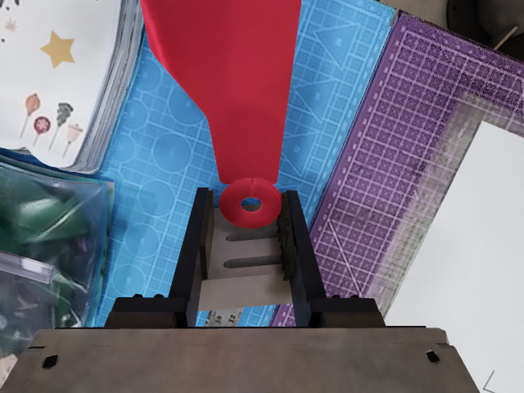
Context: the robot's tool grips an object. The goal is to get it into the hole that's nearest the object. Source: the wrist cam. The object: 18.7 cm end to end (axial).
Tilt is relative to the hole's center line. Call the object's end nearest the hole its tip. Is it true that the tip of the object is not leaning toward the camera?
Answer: No
